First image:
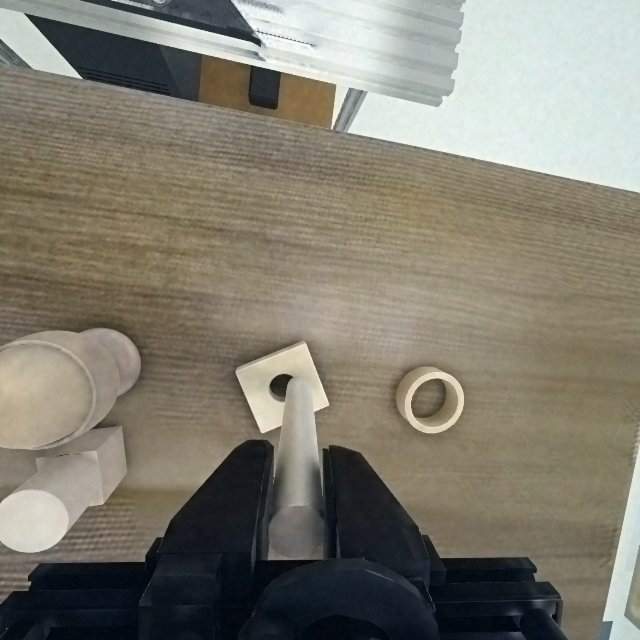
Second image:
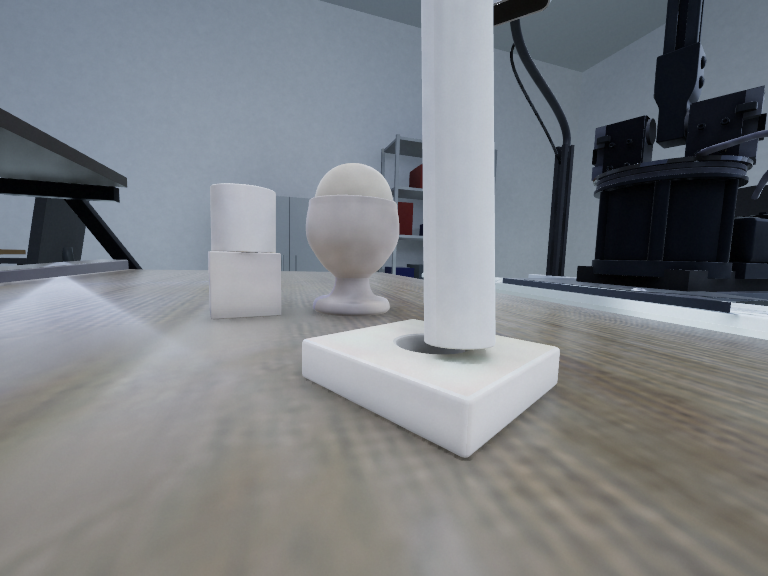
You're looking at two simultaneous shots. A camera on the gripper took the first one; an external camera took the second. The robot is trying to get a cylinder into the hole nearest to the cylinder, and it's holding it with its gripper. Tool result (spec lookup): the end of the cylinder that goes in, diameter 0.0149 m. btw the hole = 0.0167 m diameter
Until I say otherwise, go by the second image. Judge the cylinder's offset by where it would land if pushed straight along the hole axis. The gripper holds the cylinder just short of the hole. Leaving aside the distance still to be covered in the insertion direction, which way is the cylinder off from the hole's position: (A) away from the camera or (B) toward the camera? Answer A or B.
B
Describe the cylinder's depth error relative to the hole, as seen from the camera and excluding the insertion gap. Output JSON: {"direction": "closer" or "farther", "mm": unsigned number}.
{"direction": "closer", "mm": 7.2}
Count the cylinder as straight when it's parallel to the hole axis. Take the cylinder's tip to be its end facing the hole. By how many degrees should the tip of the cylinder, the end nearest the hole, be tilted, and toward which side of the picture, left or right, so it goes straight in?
2.2° to the left
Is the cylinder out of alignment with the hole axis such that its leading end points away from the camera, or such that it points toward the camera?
Toward
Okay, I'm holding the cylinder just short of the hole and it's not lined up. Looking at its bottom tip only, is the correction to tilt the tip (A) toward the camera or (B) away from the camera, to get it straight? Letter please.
B
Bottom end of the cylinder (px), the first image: [299, 387]
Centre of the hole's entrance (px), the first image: [283, 388]
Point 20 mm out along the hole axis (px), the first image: [285, 399]
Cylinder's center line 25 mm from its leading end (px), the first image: [299, 401]
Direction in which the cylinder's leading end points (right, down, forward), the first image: [-0.07, -0.09, 0.99]
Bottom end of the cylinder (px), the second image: [458, 342]
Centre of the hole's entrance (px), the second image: [432, 342]
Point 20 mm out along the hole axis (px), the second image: [435, 259]
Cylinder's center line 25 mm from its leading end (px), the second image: [459, 225]
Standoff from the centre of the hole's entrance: 2.3 mm
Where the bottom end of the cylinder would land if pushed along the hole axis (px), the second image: [458, 353]
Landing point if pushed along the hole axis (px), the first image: [298, 386]
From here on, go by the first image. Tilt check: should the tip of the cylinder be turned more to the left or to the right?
left
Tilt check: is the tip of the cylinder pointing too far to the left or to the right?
right
